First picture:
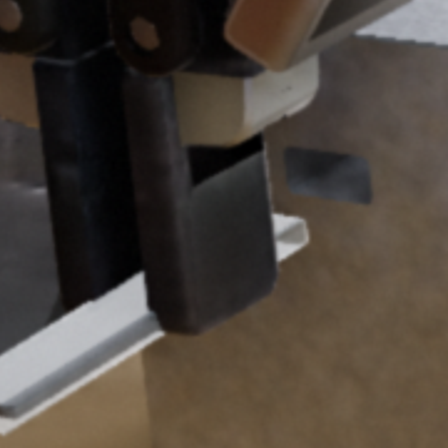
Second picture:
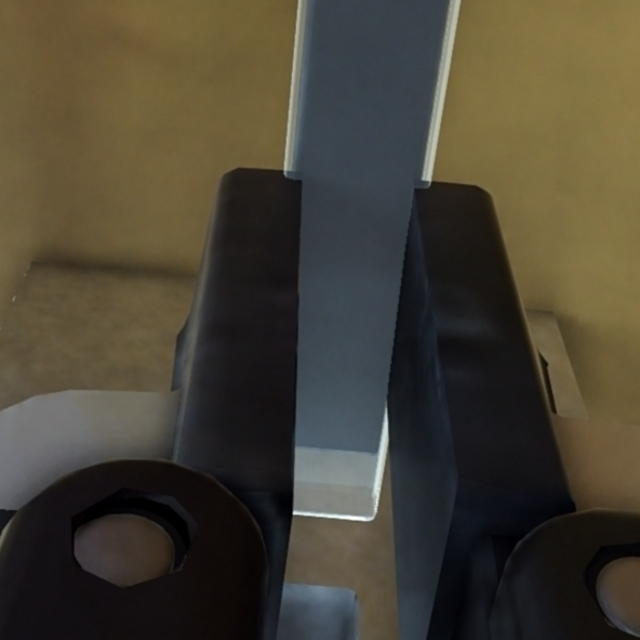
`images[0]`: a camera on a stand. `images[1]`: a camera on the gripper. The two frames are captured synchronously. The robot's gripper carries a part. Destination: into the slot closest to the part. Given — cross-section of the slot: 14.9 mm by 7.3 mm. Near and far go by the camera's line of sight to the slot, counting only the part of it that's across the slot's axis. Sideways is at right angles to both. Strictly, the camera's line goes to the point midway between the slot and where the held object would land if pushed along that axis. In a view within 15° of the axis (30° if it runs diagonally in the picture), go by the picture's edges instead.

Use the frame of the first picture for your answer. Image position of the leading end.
(275, 225)
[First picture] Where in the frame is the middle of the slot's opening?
(327, 175)
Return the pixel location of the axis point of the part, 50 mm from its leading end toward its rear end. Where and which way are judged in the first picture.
(58, 359)
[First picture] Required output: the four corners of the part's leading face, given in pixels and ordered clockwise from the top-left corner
(239, 206), (307, 217), (310, 244), (242, 233)
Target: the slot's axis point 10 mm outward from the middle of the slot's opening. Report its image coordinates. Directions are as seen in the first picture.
(287, 198)
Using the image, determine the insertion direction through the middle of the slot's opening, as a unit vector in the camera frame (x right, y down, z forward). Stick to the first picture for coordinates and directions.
[0.53, -0.33, 0.78]
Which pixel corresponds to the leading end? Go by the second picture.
(315, 504)
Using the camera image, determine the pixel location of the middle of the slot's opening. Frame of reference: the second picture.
(284, 612)
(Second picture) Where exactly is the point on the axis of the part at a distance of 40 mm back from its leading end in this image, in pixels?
(362, 125)
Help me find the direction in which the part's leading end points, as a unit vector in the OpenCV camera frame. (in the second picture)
[-0.08, 0.87, 0.48]
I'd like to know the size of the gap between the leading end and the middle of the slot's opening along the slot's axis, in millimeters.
11 mm
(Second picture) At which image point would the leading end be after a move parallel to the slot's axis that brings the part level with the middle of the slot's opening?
(304, 582)
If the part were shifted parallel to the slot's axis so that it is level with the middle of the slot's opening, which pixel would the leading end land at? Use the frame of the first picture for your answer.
(319, 199)
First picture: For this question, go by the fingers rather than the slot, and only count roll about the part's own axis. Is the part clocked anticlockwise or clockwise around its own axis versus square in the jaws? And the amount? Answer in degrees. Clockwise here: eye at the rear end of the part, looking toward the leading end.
clockwise, 1°
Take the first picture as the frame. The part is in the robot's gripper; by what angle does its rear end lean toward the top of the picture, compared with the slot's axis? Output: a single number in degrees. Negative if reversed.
-1
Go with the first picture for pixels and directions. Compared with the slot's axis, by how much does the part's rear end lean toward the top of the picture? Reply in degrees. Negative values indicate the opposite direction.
-1
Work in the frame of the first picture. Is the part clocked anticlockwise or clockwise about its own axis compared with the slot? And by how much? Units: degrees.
clockwise, 1°
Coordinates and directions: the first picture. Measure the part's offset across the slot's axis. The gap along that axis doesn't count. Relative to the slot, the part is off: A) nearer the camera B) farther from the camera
B
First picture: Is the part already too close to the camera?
No
